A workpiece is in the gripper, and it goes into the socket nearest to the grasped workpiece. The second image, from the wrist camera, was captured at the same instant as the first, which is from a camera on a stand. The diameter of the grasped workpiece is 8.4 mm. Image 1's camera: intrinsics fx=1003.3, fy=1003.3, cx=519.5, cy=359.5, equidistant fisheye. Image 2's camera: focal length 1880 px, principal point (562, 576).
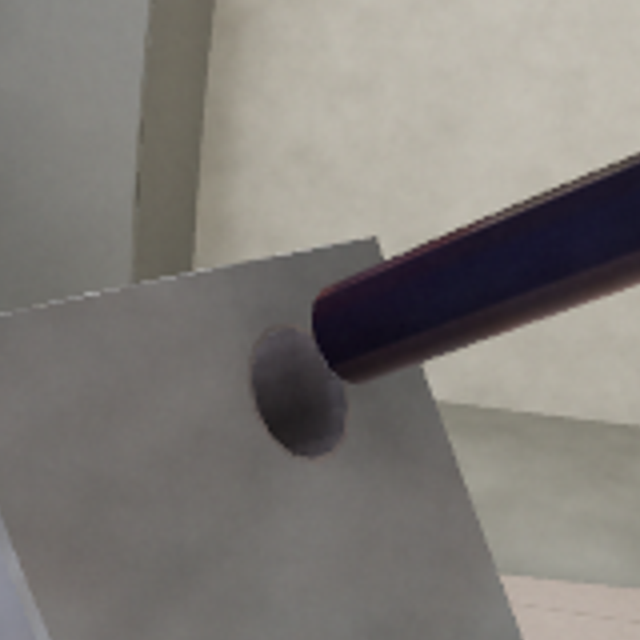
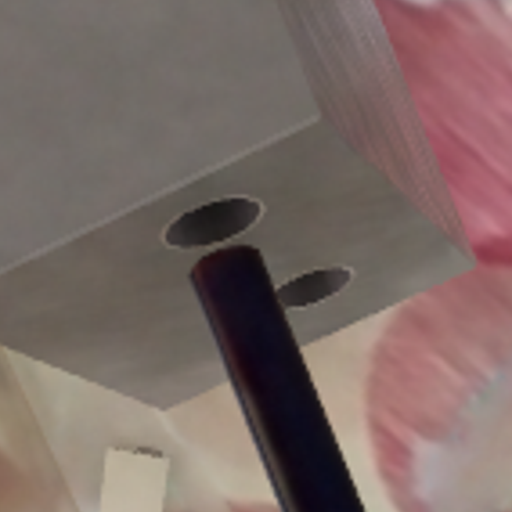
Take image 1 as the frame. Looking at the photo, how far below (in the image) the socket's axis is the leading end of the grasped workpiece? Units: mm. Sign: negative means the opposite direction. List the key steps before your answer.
Leading end at (343, 336), socket at (301, 392)
Gap along the axis ≈ 5.8 mm
Pushed straight in, it lands at (292, 356)
Its miss has a component of 37.6 px toward the top of the picture
Scale that way ≈ 12.12 px/mm
Offset = 37.6 / 12.12 = 3.1 mm
So: -3.1
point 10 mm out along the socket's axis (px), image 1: (392, 360)
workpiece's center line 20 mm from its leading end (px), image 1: (559, 250)
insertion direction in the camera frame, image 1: [-0.83, 0.26, 0.49]
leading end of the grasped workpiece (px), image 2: (223, 261)
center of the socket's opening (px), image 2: (213, 223)
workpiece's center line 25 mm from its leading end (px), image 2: (306, 469)
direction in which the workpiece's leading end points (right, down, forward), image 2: [-0.38, -0.90, 0.18]
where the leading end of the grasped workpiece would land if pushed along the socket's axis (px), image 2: (205, 214)
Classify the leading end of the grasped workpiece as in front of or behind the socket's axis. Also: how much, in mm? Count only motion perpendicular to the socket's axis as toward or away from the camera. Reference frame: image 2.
in front, 3.1 mm
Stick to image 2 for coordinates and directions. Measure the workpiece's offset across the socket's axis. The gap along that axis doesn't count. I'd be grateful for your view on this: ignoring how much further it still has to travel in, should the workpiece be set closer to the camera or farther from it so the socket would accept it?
farther
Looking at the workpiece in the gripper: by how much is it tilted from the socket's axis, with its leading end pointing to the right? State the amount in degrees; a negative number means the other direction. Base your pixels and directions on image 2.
-1
